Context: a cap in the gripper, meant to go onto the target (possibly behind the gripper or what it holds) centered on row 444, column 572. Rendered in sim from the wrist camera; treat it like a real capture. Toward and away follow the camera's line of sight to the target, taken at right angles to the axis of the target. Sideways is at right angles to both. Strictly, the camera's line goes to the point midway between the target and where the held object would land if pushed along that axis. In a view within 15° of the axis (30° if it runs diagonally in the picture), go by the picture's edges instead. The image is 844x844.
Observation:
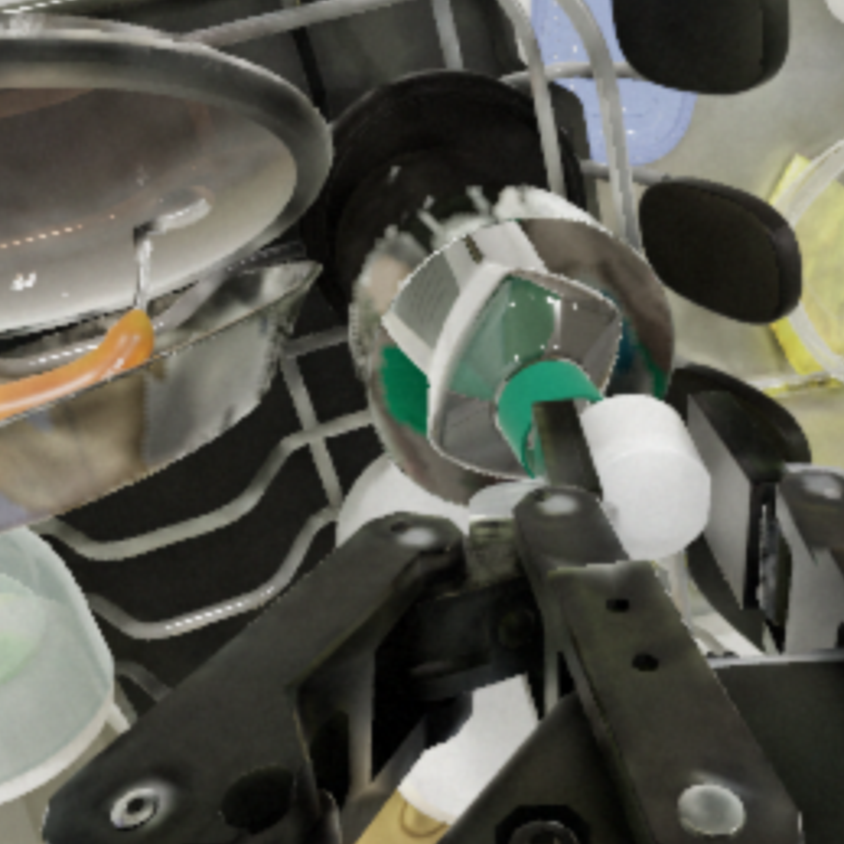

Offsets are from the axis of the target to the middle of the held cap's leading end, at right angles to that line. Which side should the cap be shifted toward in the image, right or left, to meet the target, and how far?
Left, 6.8 mm
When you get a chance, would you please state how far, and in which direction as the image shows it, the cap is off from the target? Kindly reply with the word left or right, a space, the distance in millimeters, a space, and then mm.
right 6.8 mm
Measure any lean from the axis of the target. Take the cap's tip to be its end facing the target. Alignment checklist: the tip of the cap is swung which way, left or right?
right
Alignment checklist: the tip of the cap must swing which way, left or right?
left
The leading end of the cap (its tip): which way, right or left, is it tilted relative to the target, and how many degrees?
Right, 10°
